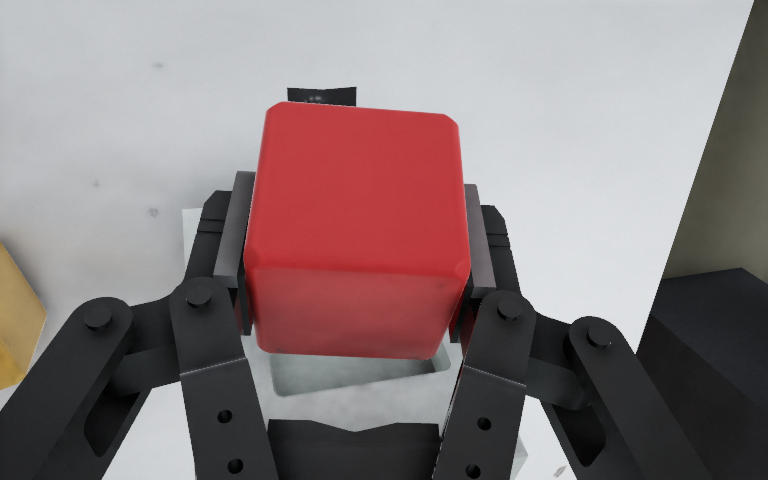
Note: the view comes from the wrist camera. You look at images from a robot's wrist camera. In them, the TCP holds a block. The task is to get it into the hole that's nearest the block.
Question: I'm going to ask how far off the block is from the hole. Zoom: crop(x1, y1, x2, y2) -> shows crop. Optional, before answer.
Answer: crop(90, 20, 550, 480)
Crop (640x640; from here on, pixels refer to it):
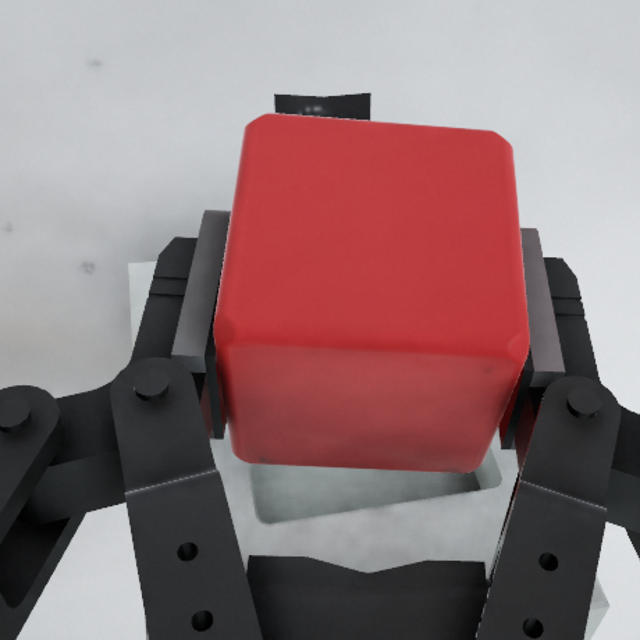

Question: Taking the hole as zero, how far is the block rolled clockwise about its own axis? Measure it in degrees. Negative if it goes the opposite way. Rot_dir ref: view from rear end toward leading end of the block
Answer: 13

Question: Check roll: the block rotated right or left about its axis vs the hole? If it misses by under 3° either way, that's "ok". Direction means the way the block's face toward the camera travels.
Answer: left

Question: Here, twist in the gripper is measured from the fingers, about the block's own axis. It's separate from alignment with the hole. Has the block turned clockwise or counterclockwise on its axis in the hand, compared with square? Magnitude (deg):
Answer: 0°

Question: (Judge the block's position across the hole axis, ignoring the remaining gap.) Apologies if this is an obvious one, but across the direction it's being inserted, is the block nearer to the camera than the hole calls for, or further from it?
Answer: nearer

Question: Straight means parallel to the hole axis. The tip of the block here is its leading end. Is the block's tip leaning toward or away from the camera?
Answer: It's leaning away from the camera.

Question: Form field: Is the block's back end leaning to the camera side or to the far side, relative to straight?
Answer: The back end leans 11° to the camera side.

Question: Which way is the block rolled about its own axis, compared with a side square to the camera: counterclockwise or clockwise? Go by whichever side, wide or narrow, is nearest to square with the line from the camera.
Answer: counterclockwise

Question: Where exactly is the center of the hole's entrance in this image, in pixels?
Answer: (359, 406)

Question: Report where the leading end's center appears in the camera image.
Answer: (361, 365)

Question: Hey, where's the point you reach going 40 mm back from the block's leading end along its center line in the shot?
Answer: (375, 247)

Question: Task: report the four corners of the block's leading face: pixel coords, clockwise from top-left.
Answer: (257, 266), (471, 280), (479, 477), (232, 466)

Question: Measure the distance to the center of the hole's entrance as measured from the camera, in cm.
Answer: 19.8 cm

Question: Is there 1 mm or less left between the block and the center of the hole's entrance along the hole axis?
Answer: no

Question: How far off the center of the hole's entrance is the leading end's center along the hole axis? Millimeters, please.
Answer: 19 mm

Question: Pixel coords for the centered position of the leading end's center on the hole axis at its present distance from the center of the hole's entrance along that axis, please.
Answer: (365, 351)

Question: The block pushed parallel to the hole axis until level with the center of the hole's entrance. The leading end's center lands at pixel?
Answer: (355, 420)

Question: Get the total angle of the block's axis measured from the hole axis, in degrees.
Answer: 11°
